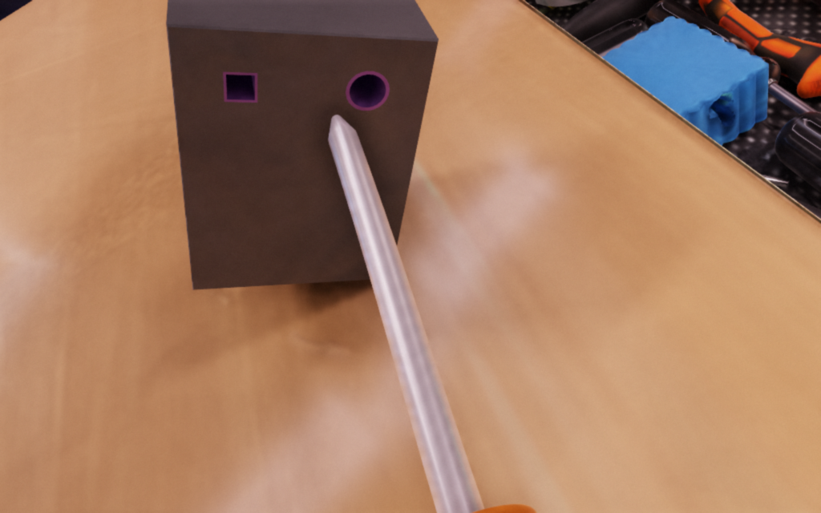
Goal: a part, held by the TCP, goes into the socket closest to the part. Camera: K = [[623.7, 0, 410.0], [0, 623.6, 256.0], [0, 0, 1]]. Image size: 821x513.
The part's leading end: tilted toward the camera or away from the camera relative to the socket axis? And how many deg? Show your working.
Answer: Leading end at (336, 118)
50 mm back along its center line: (435, 420)
If it were straight, that would be at (417, 394)
The difference has a component of 34.6 px away from the camera
At about 5.13 px/mm, that's 34.6 / 5.13 = 6.7 mm
Its back end leans asin(6.7 / 50) = 8° that way, so its leading end points toward the camera
=> 8 deg toward
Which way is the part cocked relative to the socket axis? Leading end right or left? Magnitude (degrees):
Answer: 1 deg left
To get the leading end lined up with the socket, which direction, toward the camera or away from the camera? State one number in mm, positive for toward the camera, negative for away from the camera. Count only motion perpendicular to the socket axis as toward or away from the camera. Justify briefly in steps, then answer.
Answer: Leading end at (336, 118), socket at (367, 91)
Gap along the axis ≈ 10.7 mm
Pushed straight in, it lands at (326, 83)
Its miss has a component of 20.3 px toward the camera
Scale that way ≈ 5.41 px/mm
Offset = 20.3 / 5.41 = 3.8 mm
=> -3.8
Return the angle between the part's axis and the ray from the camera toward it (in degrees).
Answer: 40
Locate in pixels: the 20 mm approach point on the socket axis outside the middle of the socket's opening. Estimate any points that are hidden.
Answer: (394, 160)
